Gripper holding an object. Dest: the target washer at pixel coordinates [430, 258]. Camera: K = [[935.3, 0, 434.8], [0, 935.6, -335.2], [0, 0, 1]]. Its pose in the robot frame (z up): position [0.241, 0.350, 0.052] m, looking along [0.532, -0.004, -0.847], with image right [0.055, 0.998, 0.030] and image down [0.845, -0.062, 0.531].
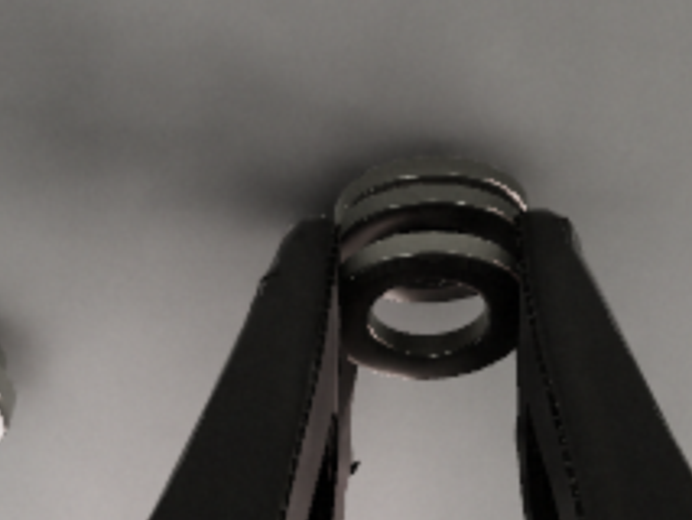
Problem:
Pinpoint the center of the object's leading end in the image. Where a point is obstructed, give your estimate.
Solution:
(428, 298)
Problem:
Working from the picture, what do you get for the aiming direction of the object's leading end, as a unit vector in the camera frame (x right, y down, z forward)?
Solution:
[-0.03, -0.42, 0.90]
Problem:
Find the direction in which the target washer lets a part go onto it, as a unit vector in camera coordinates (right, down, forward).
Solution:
[-0.03, -0.53, 0.85]
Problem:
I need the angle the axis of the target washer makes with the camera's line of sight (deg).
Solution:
64°
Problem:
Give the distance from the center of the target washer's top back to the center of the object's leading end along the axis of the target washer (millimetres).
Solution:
4.4 mm
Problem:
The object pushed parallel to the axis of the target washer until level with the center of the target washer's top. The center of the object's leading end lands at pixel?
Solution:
(427, 248)
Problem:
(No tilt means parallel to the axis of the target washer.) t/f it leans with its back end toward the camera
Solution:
true
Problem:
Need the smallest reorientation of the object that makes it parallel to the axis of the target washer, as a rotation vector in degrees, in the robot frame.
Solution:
[0, 7, 0]
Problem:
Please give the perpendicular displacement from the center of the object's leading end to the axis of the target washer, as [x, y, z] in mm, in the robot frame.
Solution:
[1.9, 0.2, 0.0]
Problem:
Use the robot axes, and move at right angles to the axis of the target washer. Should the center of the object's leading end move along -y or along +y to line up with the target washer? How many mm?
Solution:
+y, 0.2 mm
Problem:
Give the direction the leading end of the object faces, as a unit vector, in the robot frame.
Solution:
[0.12, -0.01, -0.99]
